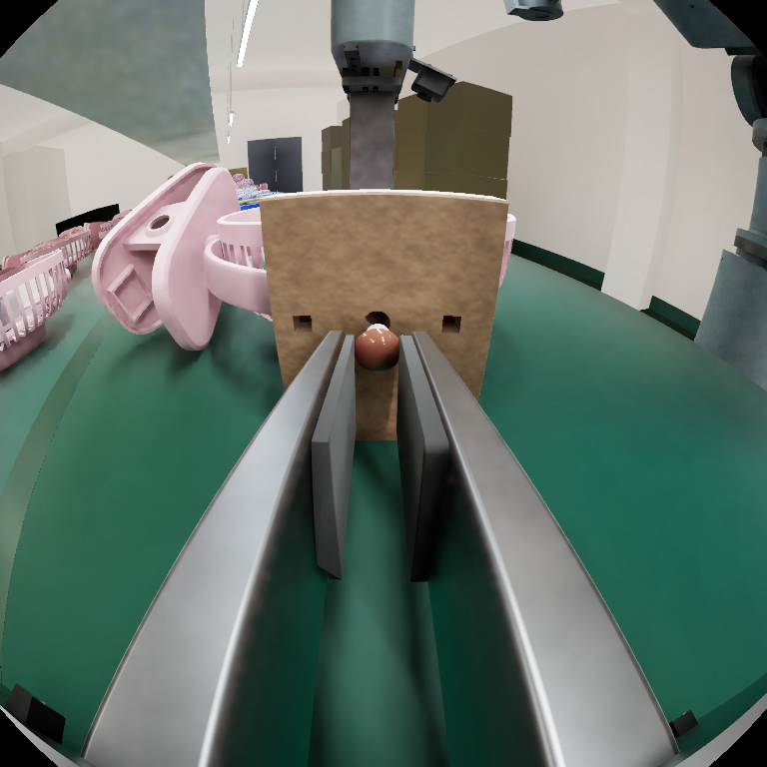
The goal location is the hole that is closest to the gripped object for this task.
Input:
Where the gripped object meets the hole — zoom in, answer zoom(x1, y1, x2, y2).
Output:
zoom(340, 290, 440, 390)
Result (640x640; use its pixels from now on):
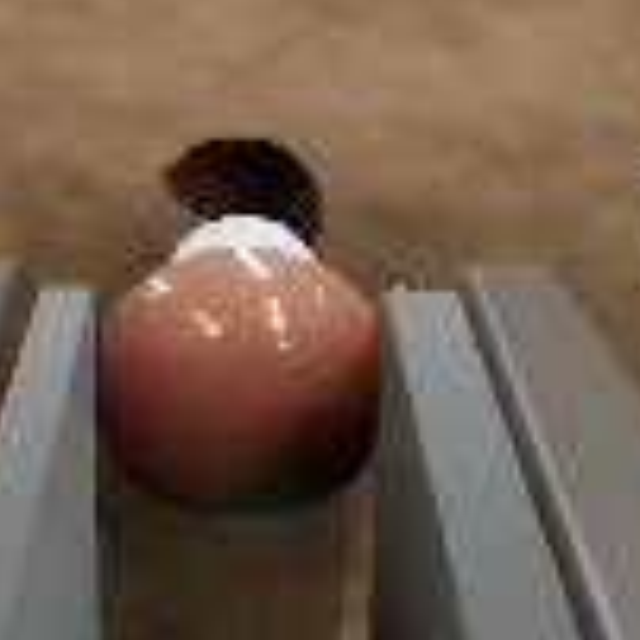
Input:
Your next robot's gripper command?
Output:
Shift the gripped object 1.5 mm toward the viewer. Then slide it straight in.
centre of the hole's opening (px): [237, 214]
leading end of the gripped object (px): [243, 286]
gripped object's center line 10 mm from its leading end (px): [242, 396]
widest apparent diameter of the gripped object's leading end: 154 px
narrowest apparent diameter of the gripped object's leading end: 135 px
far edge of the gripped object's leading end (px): [242, 353]
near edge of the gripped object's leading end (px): [244, 216]
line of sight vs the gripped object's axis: 26°
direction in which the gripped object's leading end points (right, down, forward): [-0.01, -0.57, 0.82]
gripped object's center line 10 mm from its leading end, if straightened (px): [241, 396]
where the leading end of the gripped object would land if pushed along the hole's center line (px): [243, 244]
